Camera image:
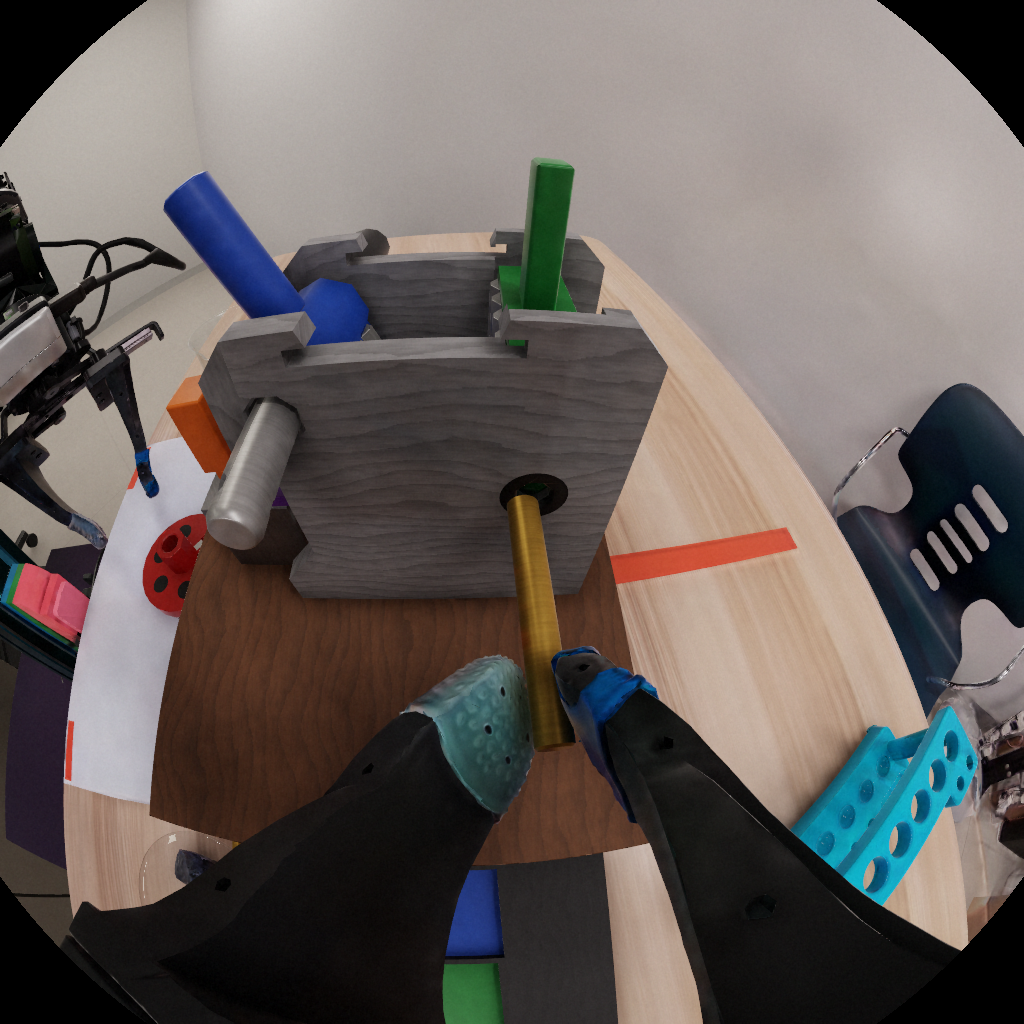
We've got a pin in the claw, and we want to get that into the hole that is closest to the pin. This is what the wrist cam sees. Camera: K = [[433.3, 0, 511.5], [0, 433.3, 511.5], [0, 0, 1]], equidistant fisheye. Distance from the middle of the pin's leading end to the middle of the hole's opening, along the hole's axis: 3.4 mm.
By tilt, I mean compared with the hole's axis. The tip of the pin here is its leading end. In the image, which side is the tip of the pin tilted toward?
Left
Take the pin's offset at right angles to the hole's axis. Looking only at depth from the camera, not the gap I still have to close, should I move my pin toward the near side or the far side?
Toward the far side.
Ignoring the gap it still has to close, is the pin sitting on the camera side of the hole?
Yes
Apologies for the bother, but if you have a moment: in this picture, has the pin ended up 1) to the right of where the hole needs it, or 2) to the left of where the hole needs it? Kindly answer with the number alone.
2
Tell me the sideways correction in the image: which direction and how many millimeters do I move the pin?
Right, 3.2 mm
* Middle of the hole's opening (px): [534, 496]
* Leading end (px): [522, 503]
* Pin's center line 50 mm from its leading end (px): [549, 703]
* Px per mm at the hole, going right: 3.8
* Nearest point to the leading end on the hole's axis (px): [535, 506]
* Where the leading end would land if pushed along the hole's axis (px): [521, 492]
